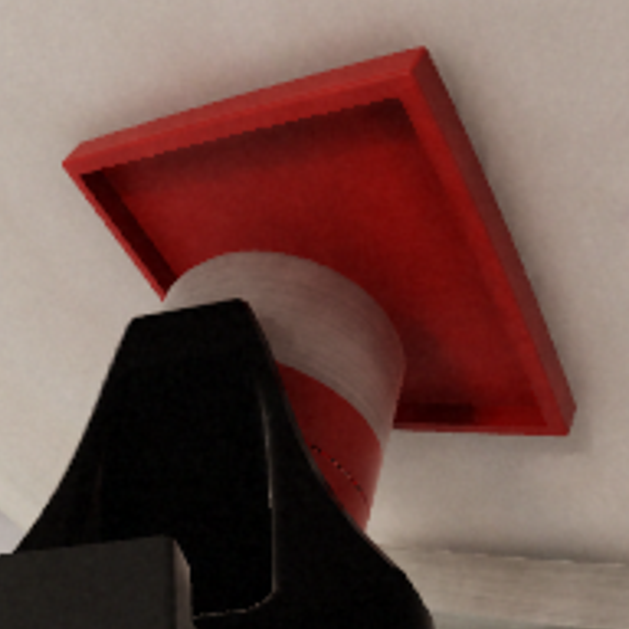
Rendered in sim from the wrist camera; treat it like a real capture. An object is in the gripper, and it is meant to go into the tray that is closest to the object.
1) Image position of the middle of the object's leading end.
(284,337)
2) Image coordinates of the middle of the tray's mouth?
(310,298)
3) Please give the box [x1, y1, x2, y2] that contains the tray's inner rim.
[76, 94, 549, 428]
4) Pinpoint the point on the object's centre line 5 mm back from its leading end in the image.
(278,355)
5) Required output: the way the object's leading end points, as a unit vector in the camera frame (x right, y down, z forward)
[0.31, -0.70, 0.64]
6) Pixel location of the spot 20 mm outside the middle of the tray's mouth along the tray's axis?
(268,369)
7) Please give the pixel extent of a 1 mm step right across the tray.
4.8
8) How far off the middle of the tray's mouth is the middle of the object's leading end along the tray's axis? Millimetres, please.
7.9 mm
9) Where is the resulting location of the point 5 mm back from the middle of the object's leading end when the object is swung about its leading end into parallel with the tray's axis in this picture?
(274,354)
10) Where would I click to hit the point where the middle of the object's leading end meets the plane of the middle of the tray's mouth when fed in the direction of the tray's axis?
(300,310)
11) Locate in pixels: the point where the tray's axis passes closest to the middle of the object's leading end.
(294,324)
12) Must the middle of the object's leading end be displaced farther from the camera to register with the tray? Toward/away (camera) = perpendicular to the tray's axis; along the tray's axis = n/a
no
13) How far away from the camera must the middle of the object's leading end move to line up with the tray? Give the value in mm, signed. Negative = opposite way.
-5.7
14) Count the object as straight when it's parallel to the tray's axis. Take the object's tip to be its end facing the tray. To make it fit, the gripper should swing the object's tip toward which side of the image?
Right
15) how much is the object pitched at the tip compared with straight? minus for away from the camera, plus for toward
-6°
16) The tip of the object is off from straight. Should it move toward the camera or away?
toward
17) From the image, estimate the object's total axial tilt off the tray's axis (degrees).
10°
